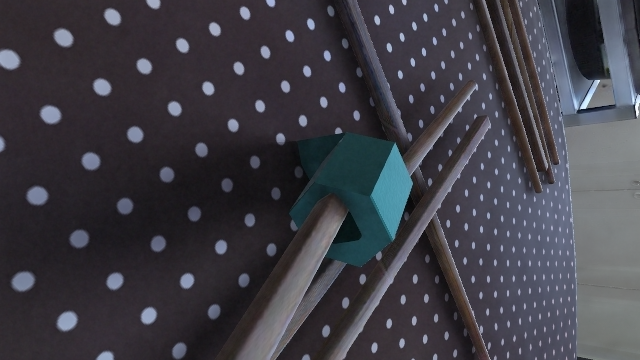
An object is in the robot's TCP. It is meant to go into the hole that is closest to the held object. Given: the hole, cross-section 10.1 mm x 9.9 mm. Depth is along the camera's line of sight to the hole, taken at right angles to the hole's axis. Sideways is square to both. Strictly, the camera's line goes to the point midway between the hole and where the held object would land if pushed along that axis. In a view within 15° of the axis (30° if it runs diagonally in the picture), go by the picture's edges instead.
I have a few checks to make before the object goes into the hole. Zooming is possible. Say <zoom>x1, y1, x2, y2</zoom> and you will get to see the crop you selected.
<zoom>210, 120, 400, 310</zoom>
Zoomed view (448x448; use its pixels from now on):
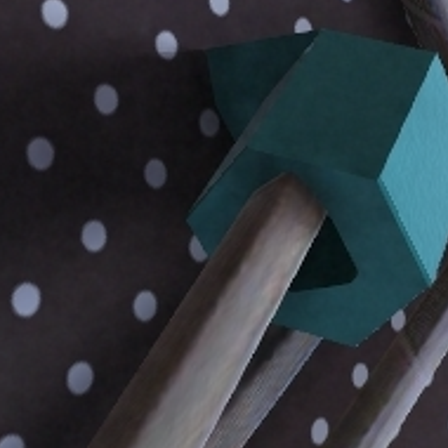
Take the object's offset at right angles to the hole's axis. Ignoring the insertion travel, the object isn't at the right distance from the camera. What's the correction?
Move it farther from the camera.
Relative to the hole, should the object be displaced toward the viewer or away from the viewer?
Away from the viewer
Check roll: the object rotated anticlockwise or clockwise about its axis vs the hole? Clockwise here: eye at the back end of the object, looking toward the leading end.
anticlockwise
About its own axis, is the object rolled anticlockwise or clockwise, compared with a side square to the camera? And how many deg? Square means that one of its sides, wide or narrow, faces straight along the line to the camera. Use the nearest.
clockwise, 23°
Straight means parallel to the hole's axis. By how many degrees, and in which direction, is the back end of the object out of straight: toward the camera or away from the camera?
4°, toward the camera
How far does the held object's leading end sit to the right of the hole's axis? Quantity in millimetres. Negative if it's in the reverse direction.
-3.7
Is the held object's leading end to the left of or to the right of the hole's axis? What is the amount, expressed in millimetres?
left, 3.7 mm
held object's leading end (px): [290, 202]
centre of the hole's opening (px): [303, 252]
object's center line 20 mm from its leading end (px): [219, 322]
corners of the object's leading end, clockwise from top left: [248, 192], [293, 165], [332, 212], [287, 237]
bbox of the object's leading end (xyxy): [248, 165, 332, 237]
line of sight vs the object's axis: 37°
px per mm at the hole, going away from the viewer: 6.8
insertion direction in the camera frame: [0.35, -0.54, 0.77]
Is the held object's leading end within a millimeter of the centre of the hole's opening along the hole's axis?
yes
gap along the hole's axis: 0.3 mm
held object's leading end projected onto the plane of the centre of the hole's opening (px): [291, 200]
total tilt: 4°
